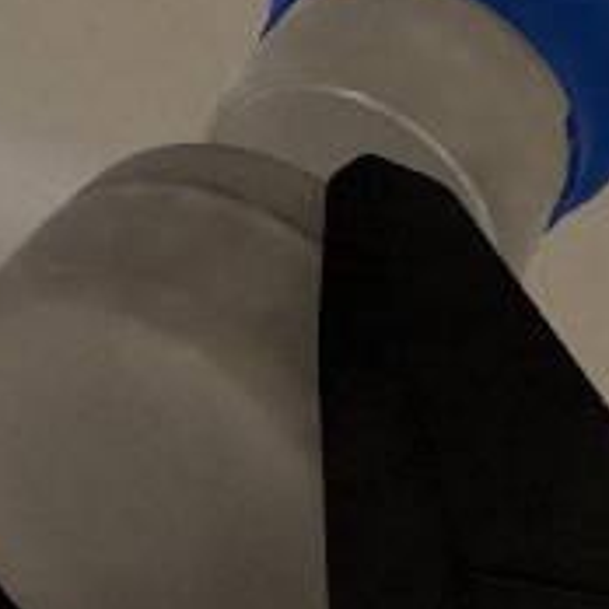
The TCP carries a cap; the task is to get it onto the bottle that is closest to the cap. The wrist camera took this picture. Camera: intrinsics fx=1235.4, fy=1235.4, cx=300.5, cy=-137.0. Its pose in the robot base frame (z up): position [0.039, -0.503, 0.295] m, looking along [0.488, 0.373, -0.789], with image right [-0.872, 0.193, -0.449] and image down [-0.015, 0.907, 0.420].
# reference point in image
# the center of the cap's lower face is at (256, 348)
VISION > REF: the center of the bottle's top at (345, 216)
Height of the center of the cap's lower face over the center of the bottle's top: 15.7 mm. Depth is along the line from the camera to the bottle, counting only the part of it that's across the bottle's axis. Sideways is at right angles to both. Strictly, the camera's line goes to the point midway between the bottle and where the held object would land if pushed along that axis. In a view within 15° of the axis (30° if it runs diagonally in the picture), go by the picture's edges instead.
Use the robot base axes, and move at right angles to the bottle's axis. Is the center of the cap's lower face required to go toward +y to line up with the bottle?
no
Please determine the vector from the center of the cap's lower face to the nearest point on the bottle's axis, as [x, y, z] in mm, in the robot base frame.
[-1.7, -2.1, 0.0]
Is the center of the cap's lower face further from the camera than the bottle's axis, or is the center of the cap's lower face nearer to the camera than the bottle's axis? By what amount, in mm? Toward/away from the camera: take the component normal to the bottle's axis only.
further, 2.6 mm
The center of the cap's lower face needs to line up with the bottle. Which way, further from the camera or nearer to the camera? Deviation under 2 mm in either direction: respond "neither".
nearer
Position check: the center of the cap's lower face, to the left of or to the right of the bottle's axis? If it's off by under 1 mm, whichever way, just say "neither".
neither
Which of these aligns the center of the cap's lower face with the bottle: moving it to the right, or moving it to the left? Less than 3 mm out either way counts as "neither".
neither
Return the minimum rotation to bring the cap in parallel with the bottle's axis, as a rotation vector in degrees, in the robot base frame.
[-9, 3, 0]
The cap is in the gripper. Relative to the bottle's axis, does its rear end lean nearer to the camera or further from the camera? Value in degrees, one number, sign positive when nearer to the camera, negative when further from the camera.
9
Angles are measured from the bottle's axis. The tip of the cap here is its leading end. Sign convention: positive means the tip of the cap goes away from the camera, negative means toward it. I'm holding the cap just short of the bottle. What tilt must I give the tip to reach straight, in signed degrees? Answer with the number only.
-9
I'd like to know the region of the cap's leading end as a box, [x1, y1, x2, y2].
[64, 135, 482, 547]
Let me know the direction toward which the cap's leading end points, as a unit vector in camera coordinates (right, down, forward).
[0.42, -0.28, 0.86]
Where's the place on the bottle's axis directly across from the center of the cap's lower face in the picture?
(268, 333)
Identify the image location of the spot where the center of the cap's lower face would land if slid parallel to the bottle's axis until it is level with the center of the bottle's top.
(333, 230)
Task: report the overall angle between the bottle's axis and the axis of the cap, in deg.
9°
